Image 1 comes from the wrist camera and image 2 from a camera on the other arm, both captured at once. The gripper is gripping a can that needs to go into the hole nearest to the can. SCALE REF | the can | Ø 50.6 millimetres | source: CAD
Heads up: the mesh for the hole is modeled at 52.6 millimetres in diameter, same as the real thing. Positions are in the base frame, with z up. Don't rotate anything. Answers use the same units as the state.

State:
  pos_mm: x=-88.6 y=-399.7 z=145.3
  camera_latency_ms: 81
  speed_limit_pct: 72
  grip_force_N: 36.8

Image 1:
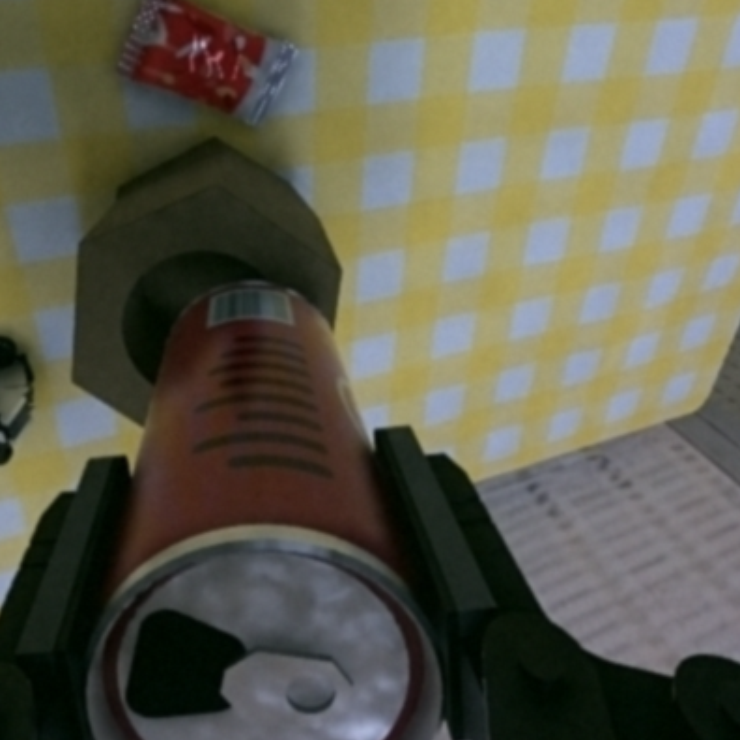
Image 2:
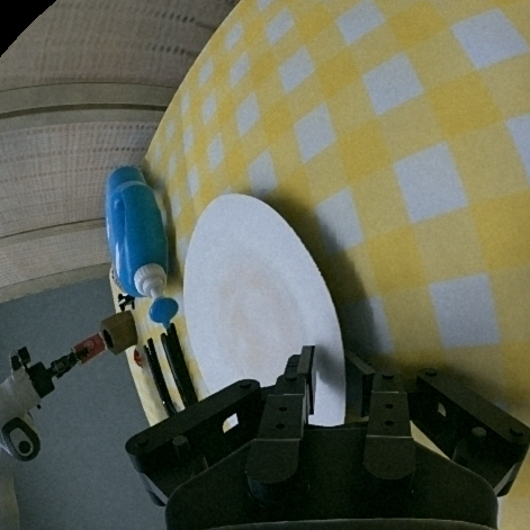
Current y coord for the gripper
-399.7

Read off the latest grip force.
36.8 N

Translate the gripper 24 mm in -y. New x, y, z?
x=-88.6 y=-423.7 z=145.3
